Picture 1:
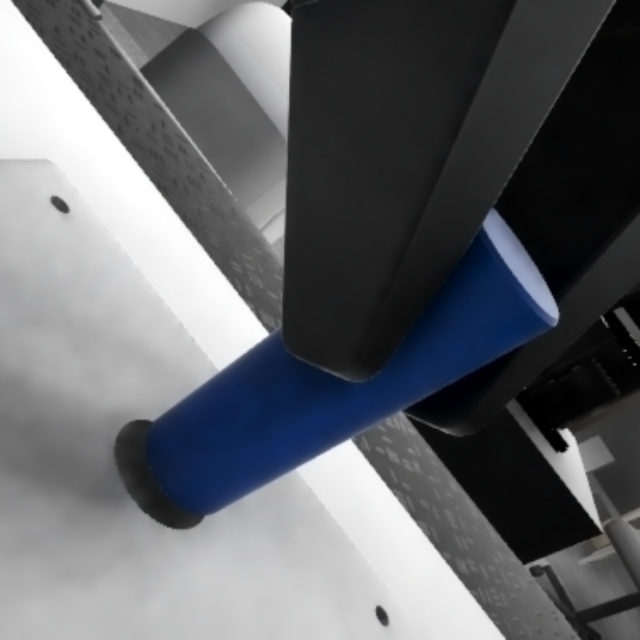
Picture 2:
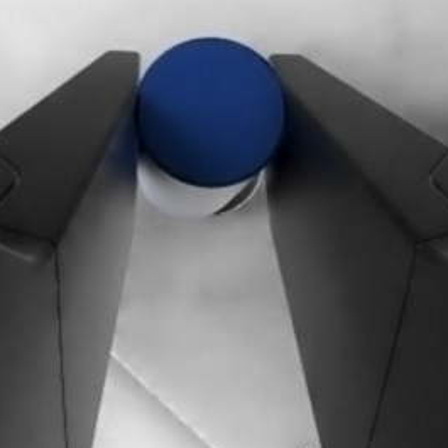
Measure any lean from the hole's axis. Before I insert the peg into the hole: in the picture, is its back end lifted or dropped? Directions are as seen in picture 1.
Dropped

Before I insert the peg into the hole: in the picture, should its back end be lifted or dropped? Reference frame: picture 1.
Lifted

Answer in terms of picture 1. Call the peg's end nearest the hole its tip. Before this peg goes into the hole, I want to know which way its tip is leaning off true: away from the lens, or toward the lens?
Away from the lens

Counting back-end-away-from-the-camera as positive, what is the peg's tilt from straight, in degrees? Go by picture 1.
-5 degrees

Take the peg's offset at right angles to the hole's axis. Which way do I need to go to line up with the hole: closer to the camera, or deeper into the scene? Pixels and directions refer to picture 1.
Closer to the camera.

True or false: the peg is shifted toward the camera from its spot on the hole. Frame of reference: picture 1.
False

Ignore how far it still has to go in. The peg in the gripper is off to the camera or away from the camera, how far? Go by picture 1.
Away from the camera, 3.4 mm.
